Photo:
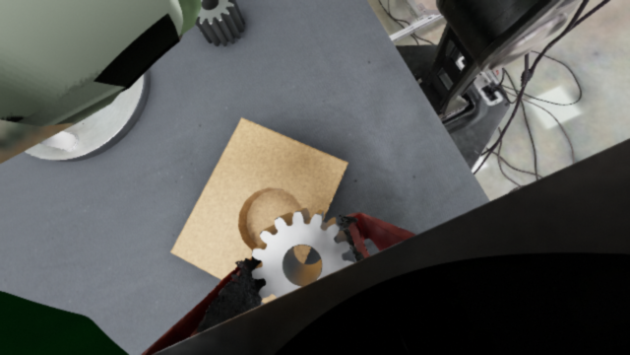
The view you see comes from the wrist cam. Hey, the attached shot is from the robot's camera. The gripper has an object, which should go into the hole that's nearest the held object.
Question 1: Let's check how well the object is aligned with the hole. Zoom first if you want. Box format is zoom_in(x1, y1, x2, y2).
zoom_in(200, 65, 490, 355)
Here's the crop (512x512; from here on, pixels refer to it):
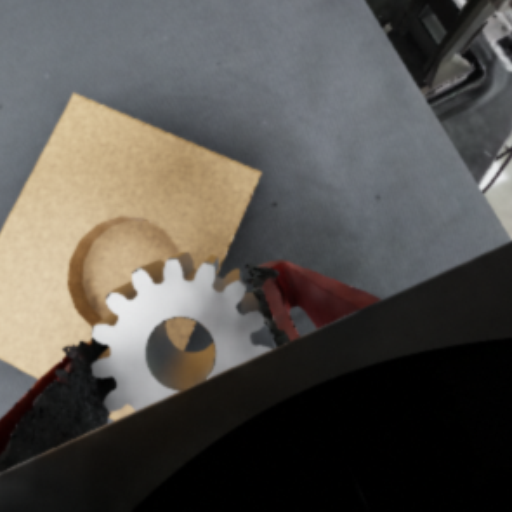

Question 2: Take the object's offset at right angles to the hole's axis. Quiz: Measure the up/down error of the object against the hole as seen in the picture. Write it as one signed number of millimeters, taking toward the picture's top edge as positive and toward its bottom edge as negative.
-13 mm
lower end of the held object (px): x=192, y=324
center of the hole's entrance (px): x=125, y=274
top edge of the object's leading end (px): x=191, y=251
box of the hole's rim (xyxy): [68, 216, 183, 336]
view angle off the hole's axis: 15°
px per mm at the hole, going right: 2.5
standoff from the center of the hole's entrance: 32 mm
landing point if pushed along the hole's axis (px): x=199, y=310
